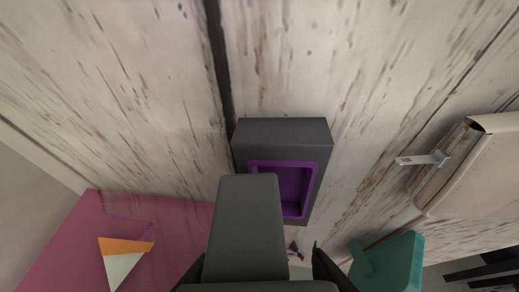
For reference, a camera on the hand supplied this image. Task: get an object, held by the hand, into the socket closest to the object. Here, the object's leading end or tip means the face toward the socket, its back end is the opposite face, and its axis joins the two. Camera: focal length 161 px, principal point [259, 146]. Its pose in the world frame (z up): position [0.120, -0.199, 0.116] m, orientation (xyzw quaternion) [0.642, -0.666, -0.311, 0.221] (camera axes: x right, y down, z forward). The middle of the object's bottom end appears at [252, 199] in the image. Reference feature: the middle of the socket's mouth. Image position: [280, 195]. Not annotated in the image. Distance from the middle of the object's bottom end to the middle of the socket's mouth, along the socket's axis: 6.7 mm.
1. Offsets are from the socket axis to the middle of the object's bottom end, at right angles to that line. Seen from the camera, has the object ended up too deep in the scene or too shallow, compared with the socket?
Too shallow
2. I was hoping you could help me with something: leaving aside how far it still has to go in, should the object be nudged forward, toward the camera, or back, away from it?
back
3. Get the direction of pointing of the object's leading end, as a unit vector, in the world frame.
[0.01, 0.13, -0.99]
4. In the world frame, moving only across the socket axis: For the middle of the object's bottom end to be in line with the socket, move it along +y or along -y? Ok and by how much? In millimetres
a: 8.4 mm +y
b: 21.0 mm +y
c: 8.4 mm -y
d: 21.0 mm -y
d
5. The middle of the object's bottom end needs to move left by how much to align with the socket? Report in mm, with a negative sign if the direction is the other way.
-21.4
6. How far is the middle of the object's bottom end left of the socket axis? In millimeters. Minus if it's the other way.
21.4
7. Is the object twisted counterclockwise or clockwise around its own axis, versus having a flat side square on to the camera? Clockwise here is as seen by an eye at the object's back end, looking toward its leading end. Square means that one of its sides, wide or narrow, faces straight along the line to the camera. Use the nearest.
Counterclockwise
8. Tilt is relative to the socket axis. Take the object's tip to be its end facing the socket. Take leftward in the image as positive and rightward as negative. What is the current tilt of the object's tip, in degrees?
7°
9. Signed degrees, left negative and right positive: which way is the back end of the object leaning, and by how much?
+7°
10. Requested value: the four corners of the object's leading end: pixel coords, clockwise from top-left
[219, 173], [276, 170], [274, 216], [237, 218]
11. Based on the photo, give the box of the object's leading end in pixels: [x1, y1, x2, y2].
[219, 170, 276, 218]
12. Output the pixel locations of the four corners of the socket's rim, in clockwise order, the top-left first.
[251, 165], [313, 167], [301, 217], [260, 214]
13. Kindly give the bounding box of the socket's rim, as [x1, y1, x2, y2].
[251, 165, 313, 217]
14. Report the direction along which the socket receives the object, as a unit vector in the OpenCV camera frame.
[0.11, -0.70, 0.71]
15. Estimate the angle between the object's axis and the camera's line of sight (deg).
63°
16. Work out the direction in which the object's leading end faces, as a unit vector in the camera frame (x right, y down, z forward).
[-0.02, -0.70, 0.71]
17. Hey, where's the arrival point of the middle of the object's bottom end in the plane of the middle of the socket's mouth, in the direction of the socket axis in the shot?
[253, 191]
